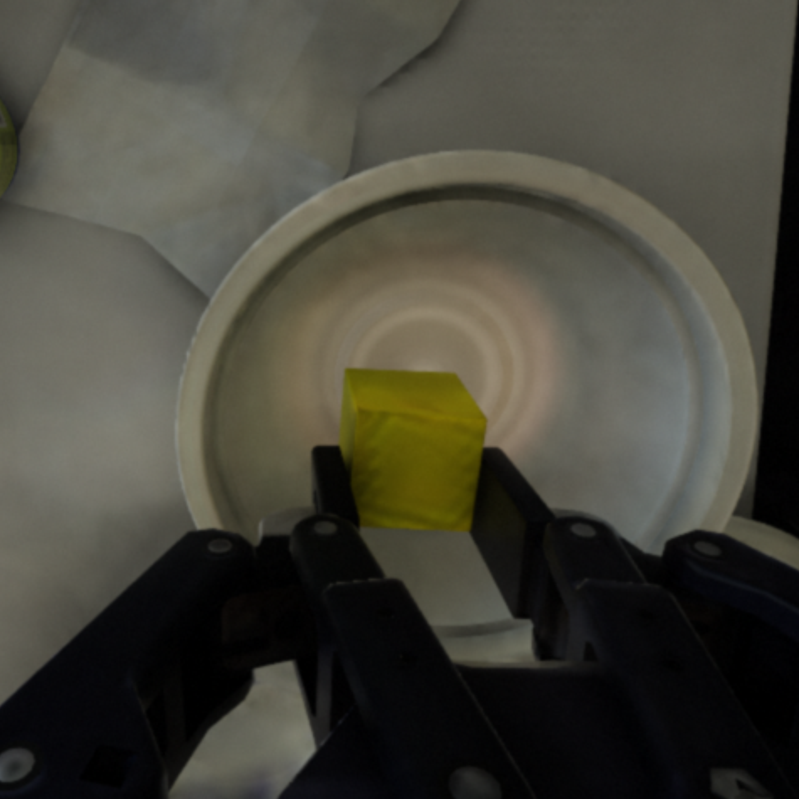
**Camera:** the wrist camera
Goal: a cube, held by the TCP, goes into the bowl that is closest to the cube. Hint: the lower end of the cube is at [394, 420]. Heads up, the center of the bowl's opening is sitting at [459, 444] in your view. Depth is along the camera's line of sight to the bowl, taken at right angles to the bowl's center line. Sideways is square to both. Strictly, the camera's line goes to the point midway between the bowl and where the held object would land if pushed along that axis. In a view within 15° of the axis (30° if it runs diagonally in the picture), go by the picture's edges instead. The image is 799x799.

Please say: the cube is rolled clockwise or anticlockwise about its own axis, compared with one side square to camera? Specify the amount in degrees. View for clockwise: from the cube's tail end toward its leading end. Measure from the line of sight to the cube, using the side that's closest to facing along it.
24 deg clockwise
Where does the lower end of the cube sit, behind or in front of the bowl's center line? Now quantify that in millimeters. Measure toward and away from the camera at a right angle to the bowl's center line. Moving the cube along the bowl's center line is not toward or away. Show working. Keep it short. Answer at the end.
Leading end at [394, 420], bowl at [459, 444]
Gap along the axis ≈ 2.8 mm
Pushed straight in, it lands at [393, 416]
Its miss has a component of 49.3 px toward the viewer
Scale that way ≈ 3.39 px/mm
Offset = 49.3 / 3.39 = 14.5 mm
So: 14.5 mm in front
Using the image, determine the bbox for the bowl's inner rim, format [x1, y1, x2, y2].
[206, 185, 723, 656]
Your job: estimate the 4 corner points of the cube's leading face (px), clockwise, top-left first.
[344, 367], [455, 372], [442, 471], [336, 467]
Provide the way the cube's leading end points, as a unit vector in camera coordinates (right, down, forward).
[0.01, -0.30, 0.95]
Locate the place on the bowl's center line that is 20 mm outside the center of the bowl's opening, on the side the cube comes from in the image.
[476, 479]
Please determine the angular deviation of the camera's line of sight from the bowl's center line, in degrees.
28
